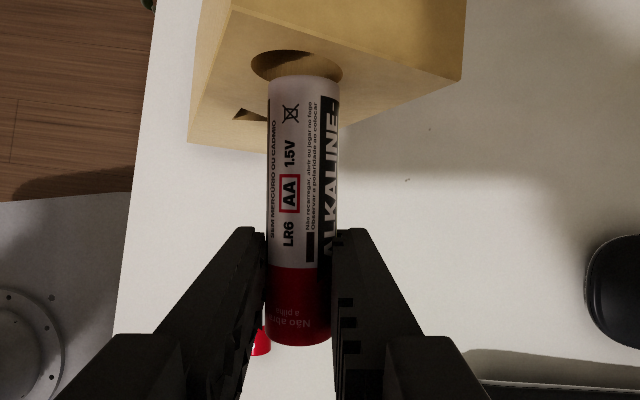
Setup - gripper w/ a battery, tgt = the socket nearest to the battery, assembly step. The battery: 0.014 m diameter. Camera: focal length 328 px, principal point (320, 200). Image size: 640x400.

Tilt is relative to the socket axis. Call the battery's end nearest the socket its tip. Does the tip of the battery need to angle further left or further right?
Further right
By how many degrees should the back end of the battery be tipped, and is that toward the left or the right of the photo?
4°, toward the left.
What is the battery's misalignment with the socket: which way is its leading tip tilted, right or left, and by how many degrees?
Left, 4 degrees
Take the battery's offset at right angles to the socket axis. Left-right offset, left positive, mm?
-1.5 mm
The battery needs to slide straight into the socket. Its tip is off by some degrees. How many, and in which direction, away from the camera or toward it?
3 degrees, toward the camera.
